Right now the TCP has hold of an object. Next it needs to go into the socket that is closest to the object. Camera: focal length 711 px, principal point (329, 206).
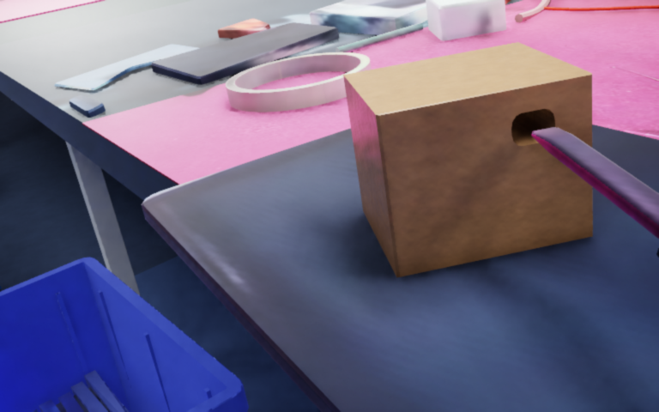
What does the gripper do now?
It's lined up and straight, so push it straight in.

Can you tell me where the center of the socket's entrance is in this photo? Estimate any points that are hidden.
(533, 127)

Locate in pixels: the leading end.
(543, 130)

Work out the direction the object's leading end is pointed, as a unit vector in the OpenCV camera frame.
[-0.15, -0.40, 0.90]

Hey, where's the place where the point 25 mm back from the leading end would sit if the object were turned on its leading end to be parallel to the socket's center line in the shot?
(590, 161)

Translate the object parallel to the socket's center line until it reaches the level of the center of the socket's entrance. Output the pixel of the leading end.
(529, 121)
